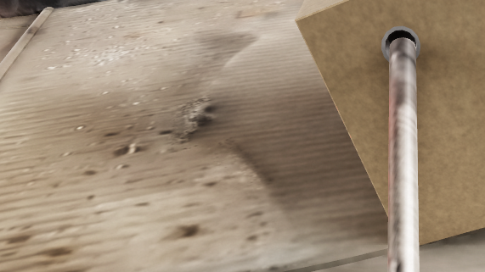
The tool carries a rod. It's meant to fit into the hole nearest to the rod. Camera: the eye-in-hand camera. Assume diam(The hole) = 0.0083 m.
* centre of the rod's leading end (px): [402, 48]
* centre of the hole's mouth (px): [400, 46]
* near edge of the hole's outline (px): [401, 29]
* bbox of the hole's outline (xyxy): [384, 30, 416, 62]
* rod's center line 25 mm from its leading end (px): [402, 128]
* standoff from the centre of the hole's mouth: 0.23 cm
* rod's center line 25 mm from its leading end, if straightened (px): [400, 88]
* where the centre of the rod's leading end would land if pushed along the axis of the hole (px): [402, 45]
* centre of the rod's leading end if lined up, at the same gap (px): [400, 50]
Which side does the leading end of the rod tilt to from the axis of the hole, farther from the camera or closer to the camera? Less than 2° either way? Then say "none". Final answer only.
closer
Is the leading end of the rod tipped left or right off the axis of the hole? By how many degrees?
2° left
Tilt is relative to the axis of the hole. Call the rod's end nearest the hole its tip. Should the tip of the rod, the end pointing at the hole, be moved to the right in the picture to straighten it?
Yes
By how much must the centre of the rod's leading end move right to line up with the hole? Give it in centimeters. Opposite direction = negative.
-0.05
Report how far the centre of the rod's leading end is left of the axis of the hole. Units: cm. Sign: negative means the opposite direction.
-0.05
